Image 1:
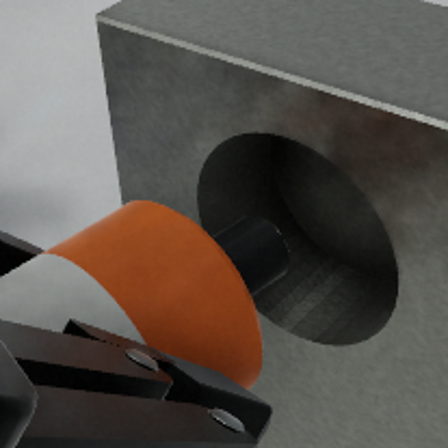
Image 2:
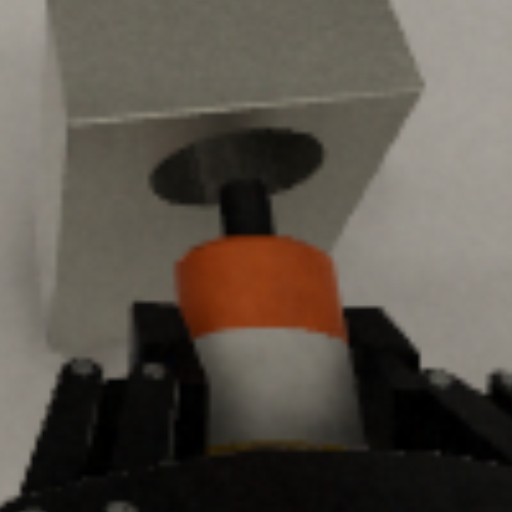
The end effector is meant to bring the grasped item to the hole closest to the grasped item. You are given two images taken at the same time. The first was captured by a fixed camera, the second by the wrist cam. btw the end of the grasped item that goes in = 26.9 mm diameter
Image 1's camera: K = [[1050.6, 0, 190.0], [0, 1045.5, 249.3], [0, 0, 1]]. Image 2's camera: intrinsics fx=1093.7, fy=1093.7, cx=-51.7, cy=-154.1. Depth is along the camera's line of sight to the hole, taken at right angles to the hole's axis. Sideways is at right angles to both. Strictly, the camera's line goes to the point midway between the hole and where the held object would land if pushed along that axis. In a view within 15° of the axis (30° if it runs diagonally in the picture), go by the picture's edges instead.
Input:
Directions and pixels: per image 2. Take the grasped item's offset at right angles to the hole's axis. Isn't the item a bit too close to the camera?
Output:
Yes

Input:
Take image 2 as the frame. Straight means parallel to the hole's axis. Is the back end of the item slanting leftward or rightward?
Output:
It slants leftward.
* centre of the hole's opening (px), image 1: (291, 243)
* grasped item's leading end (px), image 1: (267, 243)
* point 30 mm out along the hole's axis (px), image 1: (139, 371)
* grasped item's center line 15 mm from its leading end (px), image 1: (180, 300)
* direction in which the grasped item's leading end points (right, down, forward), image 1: [0.74, -0.47, 0.49]
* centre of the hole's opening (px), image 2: (236, 170)
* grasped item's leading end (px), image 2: (243, 187)
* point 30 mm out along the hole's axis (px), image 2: (282, 338)
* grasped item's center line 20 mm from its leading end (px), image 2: (257, 302)
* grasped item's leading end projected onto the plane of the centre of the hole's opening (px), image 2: (236, 163)
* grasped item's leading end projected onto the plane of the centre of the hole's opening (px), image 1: (288, 225)

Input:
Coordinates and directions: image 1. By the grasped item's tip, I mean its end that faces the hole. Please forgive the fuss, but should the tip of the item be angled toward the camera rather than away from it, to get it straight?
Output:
No

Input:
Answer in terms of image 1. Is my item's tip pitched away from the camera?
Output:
No.
